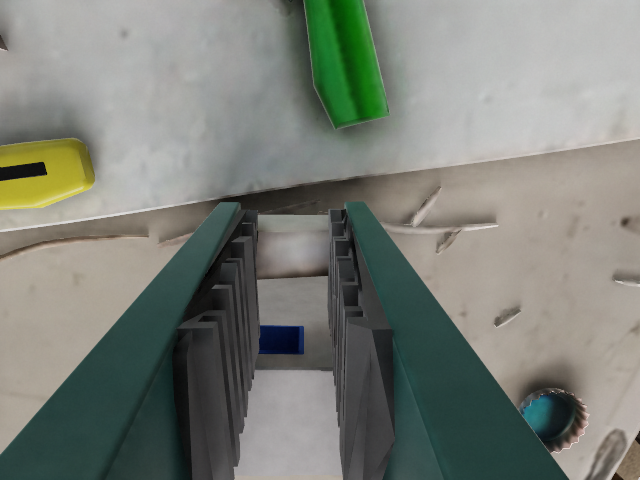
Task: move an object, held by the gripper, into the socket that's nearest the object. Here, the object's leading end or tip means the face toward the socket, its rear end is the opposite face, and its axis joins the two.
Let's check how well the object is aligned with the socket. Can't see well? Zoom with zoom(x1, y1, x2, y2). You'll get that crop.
zoom(210, 120, 520, 430)
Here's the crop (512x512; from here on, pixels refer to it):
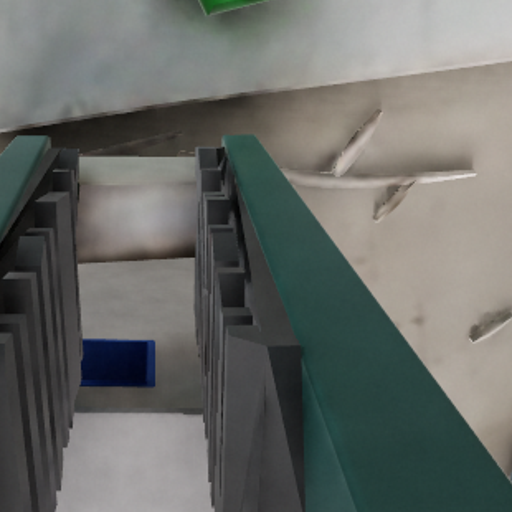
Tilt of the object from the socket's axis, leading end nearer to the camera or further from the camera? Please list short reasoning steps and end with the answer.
If it were straight, the object would be seen about 73° from end-on
It's seen about 65° from end-on
Its rear end leans 73 - 65 = 8° nearer to the camera, so its leading end points further from the camera
Answer: further
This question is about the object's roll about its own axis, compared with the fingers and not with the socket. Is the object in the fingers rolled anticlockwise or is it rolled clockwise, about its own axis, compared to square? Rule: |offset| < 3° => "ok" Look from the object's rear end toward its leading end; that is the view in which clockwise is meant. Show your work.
Across its leading end, its midline runs from [69, 246] to [208, 239]
Square in the fingers, that would run from [69, 242] to [210, 243]
So it's rolled about 8° anticlockwise
Answer: anticlockwise
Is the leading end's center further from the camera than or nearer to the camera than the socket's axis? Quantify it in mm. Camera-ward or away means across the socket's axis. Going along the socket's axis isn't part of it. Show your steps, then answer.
Leading end at [140, 242], socket at [74, 360]
Gap along the axis ≈ 17.0 mm
Pushed straight in, it lands at [137, 363]
Its miss has a component of 3.9 px nearer to the camera
Scale that way ≈ 3.44 px/mm
Offset = 3.9 / 3.44 = 1.1 mm
Answer: nearer, 1.1 mm
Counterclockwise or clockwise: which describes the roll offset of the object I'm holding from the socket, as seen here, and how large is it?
Counterclockwise, 8°.
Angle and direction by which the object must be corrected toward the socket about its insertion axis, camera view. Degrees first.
8° clockwise
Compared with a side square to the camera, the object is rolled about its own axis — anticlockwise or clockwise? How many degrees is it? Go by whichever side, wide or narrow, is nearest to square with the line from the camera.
anticlockwise, 7°
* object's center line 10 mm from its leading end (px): [141, 169]
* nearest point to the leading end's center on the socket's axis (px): [74, 240]
